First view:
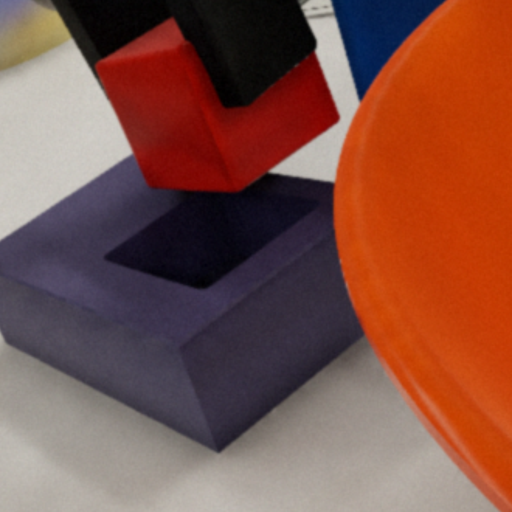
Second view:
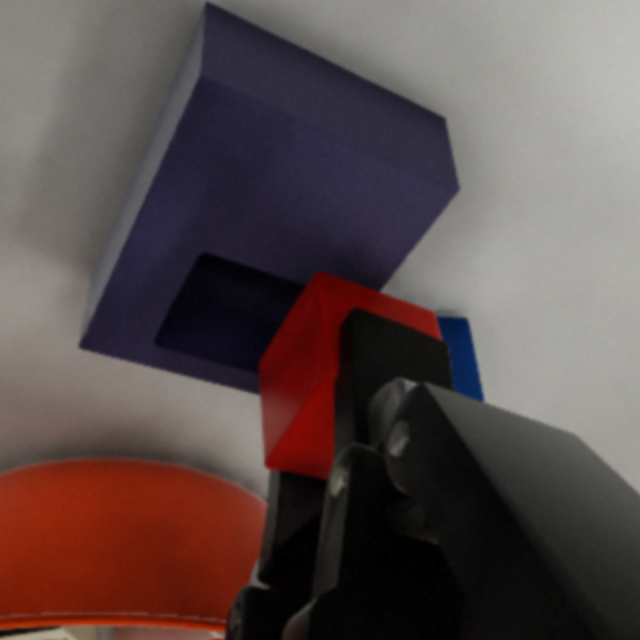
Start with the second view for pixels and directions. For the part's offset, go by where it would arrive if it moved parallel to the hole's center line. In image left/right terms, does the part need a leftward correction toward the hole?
Yes
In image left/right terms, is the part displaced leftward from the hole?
No
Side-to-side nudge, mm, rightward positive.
-22 mm
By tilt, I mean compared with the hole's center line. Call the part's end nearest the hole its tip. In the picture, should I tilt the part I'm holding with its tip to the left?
No
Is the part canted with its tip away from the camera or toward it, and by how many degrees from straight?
Tip away from the camera, 6°
